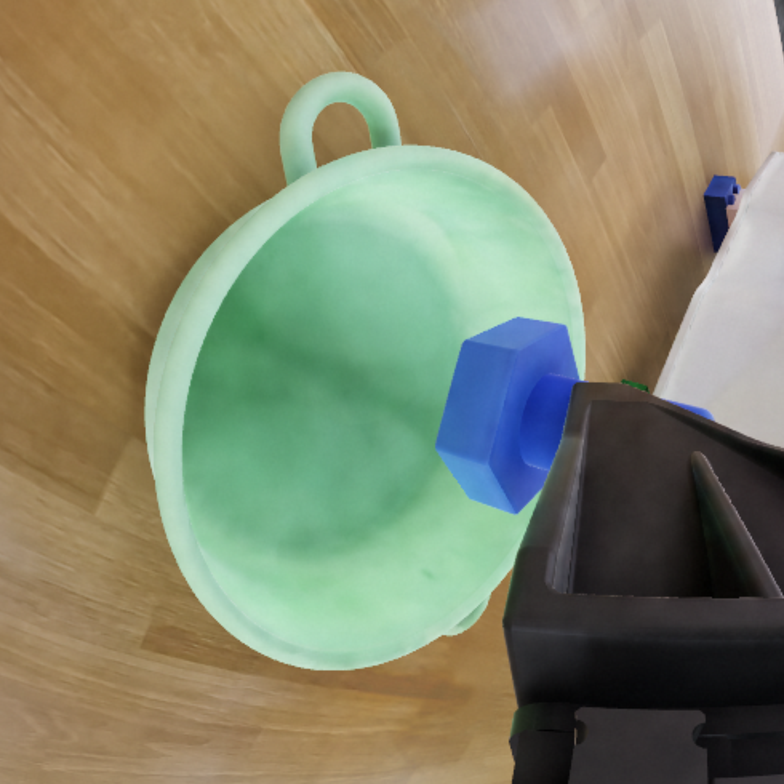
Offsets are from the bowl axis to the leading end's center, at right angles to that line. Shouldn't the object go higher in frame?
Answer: No
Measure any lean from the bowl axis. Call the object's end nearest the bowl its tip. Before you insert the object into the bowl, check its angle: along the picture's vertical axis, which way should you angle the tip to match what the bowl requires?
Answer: Up
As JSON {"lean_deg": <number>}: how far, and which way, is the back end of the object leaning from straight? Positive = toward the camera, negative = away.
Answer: {"lean_deg": -9}
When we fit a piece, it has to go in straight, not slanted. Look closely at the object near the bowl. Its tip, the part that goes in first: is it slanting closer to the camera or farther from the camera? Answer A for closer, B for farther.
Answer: A
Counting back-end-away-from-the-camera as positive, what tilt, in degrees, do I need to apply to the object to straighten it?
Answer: -9 degrees
